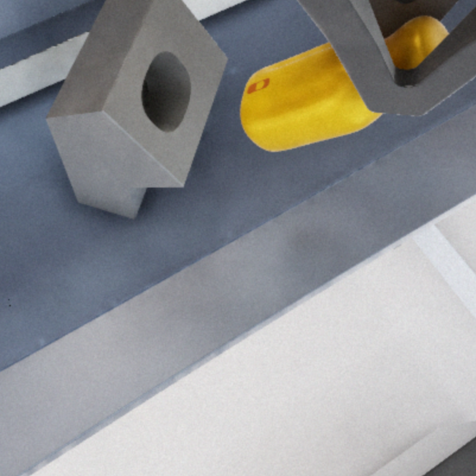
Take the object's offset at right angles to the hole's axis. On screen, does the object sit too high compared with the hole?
No
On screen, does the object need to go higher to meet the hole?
Yes
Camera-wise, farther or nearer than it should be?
Farther
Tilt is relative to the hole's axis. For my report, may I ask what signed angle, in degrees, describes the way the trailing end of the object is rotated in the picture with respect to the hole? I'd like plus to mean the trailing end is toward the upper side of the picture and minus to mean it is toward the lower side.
+10.3°
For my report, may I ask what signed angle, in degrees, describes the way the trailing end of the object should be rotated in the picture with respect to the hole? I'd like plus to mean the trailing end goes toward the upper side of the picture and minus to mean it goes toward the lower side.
-10.3°
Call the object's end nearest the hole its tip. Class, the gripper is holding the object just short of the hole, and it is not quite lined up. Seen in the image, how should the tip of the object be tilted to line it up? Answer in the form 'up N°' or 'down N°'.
up 10.3°
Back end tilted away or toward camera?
toward
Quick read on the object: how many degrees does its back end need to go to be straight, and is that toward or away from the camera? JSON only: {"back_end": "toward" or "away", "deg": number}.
{"back_end": "away", "deg": 7.3}
